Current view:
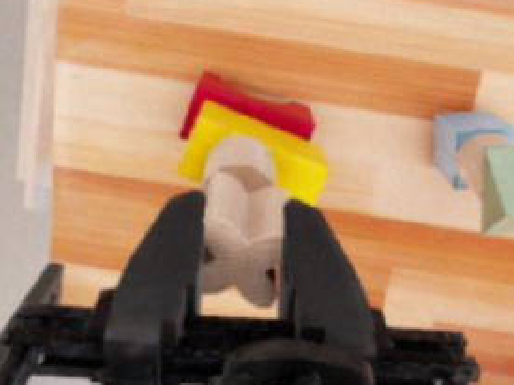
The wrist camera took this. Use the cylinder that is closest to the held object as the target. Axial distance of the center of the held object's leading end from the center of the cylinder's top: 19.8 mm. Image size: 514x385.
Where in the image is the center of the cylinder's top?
(237, 200)
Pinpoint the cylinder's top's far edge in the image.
(235, 235)
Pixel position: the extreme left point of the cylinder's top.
(198, 197)
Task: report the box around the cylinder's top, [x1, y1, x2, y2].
[198, 163, 276, 235]
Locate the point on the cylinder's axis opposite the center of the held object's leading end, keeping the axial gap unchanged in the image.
(235, 229)
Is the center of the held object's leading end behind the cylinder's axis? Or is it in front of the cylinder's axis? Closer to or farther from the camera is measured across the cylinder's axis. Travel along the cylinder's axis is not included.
in front
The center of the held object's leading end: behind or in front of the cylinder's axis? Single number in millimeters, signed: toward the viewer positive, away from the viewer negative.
6
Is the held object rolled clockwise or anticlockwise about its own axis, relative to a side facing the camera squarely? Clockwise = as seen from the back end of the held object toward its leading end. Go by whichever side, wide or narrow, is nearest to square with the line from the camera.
clockwise
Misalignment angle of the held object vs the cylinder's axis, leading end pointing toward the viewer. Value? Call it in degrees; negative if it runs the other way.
5
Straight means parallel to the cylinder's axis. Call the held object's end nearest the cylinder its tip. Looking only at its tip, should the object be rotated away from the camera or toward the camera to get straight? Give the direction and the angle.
Away from the camera, 5°
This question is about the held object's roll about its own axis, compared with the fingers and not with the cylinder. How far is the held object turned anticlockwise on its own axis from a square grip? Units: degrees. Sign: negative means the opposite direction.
-10
